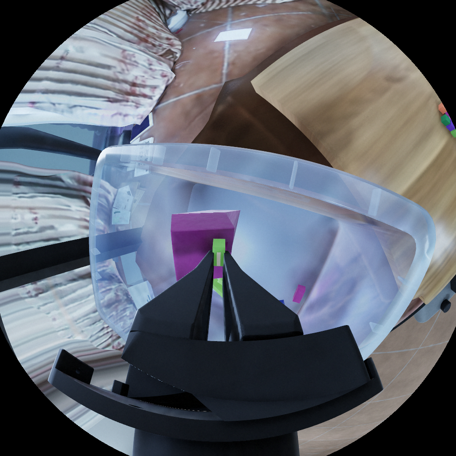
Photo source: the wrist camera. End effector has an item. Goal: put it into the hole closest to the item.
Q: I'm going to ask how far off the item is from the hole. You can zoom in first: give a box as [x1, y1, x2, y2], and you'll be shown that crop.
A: [170, 180, 270, 280]
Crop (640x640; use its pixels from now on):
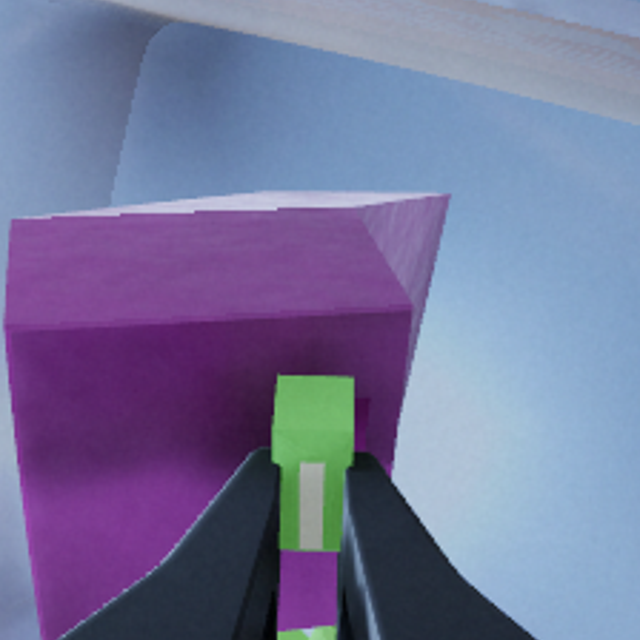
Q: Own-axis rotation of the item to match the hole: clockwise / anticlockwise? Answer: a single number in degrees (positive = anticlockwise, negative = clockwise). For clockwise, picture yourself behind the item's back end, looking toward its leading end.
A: -3
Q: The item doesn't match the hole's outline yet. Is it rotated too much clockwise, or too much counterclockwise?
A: It's rotated too much counterclockwise.
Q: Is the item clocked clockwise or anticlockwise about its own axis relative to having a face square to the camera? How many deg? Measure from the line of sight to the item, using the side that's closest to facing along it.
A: anticlockwise, 1°
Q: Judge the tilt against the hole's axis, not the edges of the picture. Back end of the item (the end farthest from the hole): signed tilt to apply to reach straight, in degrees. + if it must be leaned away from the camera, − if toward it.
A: 4°
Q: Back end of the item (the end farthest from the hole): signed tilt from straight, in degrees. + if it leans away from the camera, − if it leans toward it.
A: -4°
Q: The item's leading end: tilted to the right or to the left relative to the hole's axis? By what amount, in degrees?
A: right, 13°
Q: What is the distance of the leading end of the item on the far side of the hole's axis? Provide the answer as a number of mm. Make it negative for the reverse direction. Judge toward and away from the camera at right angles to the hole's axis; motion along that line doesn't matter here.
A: -7.2
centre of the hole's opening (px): [324, 462]
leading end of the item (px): [314, 437]
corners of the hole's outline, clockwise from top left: [287, 403], [370, 397], [357, 516], [280, 524]
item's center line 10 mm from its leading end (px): [311, 495]
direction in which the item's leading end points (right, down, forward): [-0.02, -0.50, 0.87]
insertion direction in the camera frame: [-0.26, -0.48, 0.84]
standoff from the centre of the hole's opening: 4.0 mm
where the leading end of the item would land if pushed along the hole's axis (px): [306, 416]
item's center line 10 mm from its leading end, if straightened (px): [335, 493]
